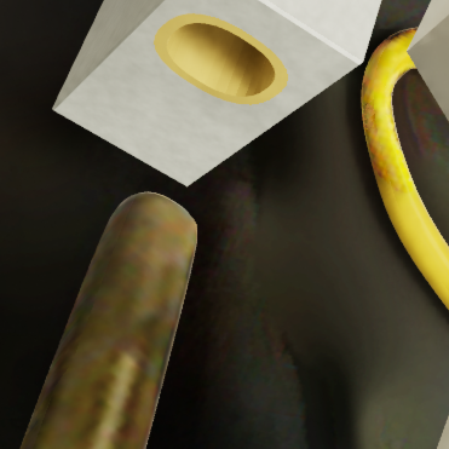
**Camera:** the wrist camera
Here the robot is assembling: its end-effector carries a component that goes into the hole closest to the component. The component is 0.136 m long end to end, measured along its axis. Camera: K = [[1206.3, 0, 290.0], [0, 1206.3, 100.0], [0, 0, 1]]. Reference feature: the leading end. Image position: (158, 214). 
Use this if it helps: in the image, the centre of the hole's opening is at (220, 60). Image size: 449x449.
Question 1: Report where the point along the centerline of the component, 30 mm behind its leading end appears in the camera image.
(100, 394)

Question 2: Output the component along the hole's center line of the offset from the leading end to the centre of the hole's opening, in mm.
26.7 mm

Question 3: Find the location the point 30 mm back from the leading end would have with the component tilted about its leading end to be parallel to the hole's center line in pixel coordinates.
(79, 416)

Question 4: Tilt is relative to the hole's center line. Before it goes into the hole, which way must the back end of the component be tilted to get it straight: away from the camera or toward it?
The back end must be tilted 14° away from the camera.

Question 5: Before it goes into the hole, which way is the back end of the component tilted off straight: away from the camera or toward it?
The back end is tilted 14° toward the camera.

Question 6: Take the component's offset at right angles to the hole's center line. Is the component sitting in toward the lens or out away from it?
out

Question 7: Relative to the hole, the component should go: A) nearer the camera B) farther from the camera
A

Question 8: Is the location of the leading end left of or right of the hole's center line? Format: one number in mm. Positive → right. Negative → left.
-0.3

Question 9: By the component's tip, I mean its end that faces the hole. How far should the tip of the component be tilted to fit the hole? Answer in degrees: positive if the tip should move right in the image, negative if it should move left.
+3°

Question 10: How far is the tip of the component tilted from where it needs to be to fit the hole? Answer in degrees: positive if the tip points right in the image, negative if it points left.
-3°
